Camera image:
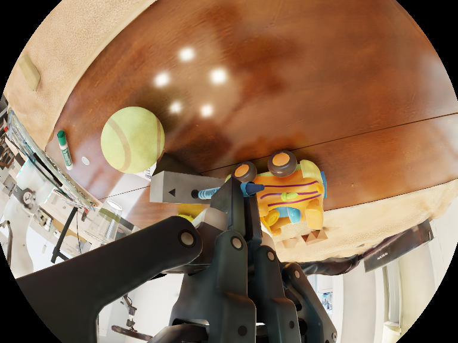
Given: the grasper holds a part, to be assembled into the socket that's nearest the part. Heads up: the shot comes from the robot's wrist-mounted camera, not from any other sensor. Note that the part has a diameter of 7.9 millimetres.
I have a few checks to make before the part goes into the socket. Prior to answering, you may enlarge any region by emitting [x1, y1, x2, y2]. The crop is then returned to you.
[160, 130, 260, 230]
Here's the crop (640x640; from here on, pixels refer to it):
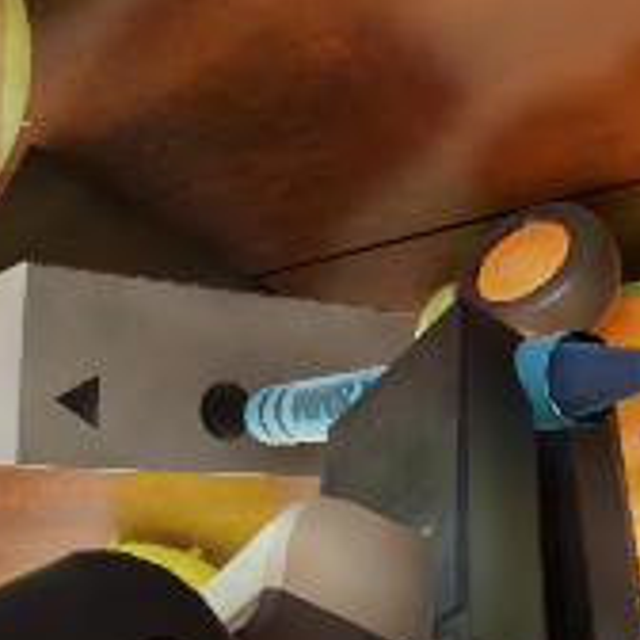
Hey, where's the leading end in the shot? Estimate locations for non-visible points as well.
[267, 415]
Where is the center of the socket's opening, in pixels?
[226, 411]
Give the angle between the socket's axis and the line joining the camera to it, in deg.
29°
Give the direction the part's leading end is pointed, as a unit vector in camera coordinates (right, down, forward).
[-0.50, 0.17, 0.85]
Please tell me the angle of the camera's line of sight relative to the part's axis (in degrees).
21°
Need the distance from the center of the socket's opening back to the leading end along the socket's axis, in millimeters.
3.5 mm
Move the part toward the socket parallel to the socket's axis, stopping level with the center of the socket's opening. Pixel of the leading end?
[254, 416]
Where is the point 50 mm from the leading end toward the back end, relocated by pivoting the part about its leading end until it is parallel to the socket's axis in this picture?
[516, 396]
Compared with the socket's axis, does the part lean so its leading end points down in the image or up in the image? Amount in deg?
Down, 1°
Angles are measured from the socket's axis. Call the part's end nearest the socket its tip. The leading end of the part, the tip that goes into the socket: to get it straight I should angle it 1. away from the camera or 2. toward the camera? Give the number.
2
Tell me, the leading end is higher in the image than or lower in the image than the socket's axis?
Lower
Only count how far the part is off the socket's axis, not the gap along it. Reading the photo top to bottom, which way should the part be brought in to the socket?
Toward the top
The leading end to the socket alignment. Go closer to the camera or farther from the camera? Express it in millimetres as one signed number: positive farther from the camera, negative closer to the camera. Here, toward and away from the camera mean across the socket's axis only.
-4.6
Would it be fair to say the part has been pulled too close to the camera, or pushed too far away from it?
pushed
